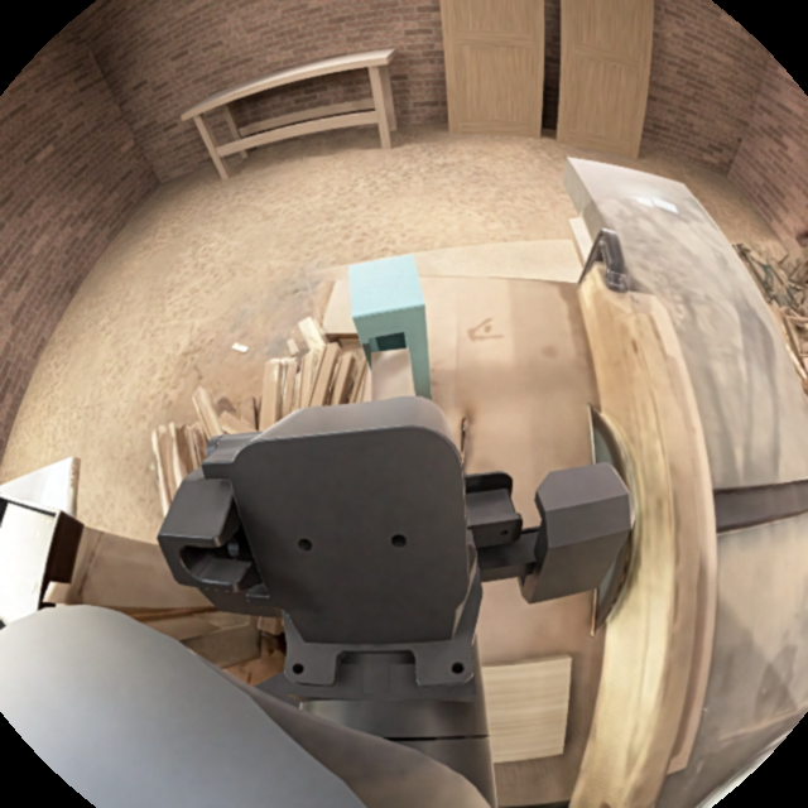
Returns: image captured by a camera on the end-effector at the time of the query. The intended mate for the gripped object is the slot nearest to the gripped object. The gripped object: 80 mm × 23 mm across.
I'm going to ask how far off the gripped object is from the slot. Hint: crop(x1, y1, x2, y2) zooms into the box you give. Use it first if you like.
crop(310, 290, 500, 480)
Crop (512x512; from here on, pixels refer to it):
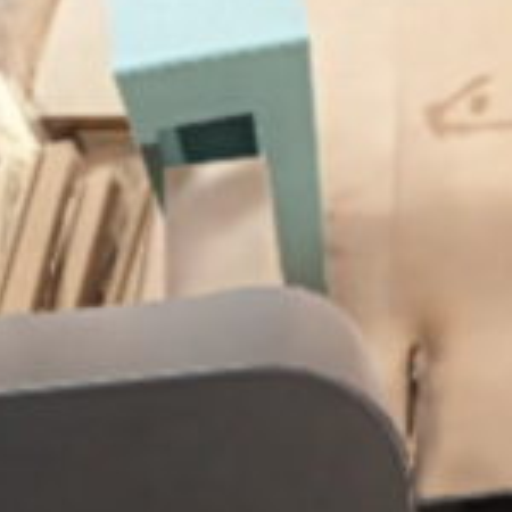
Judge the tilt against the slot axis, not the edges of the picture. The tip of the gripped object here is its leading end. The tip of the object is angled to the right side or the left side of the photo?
It is angled to the right side.
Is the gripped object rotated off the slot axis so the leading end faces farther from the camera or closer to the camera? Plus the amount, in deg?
8.7 degrees farther
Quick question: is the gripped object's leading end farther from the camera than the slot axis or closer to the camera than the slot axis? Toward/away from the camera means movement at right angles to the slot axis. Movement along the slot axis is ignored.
Closer
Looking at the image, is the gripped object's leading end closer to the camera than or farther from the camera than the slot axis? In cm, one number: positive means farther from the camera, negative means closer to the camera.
-0.5
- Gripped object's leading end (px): (235, 268)
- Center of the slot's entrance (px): (225, 210)
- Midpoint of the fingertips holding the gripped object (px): (229, 403)
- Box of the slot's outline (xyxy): [155, 112, 279, 285]
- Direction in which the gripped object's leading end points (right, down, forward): [-0.06, -0.81, 0.58]
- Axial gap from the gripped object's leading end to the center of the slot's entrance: 2.2 cm
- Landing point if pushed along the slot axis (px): (225, 199)
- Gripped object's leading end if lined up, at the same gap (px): (235, 278)
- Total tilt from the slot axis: 9.6 degrees
